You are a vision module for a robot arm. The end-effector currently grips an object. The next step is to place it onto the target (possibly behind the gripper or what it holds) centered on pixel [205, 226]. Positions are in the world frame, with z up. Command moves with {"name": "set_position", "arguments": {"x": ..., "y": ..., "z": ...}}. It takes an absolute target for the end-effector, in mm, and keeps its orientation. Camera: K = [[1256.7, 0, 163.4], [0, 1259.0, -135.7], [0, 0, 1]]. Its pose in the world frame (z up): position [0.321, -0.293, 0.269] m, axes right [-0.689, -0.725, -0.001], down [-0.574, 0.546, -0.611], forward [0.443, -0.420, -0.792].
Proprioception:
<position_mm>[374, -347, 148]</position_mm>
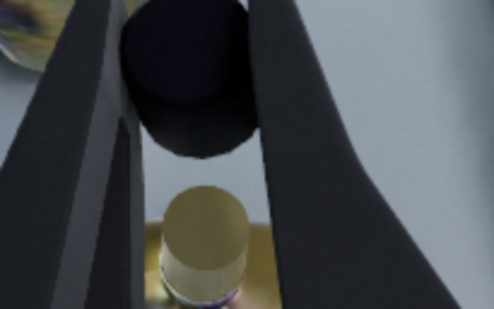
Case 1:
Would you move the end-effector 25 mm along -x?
{"name": "set_position", "arguments": {"x": 349, "y": -347, "z": 148}}

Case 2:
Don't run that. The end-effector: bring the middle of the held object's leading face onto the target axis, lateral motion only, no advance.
{"name": "set_position", "arguments": {"x": 371, "y": -345, "z": 148}}
